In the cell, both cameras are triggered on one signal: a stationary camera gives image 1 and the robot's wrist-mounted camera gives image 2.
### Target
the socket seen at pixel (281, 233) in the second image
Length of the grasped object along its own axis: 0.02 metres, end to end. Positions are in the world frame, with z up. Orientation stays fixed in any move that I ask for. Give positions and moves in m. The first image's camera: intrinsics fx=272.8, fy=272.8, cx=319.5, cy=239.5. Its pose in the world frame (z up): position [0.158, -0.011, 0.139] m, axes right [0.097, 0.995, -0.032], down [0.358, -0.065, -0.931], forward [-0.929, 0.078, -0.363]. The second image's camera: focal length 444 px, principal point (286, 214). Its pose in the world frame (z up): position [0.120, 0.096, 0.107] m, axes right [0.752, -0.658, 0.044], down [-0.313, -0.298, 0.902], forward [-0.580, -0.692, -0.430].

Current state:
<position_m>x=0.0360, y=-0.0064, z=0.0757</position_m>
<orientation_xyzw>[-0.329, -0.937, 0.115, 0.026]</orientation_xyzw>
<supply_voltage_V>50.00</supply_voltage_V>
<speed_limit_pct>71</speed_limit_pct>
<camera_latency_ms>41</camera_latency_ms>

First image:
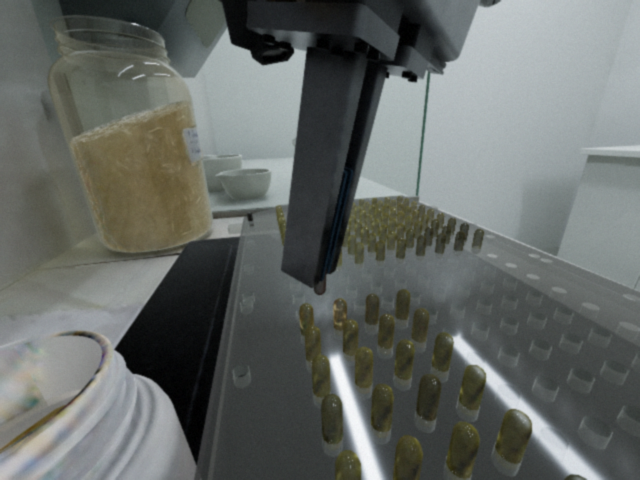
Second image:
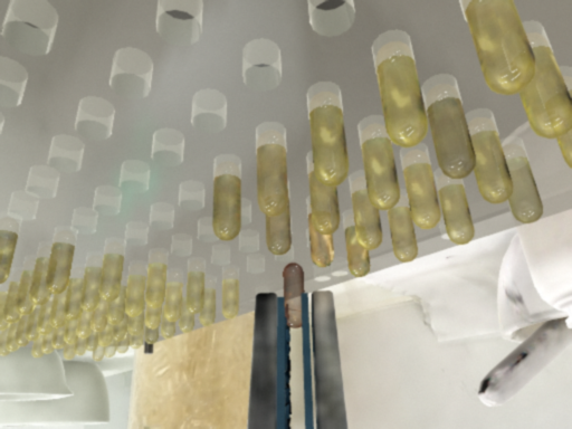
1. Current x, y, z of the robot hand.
x=0.0360, y=-0.0064, z=0.0757
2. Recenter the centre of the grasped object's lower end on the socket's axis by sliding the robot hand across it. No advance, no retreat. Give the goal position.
x=0.0373, y=-0.0003, z=0.0757
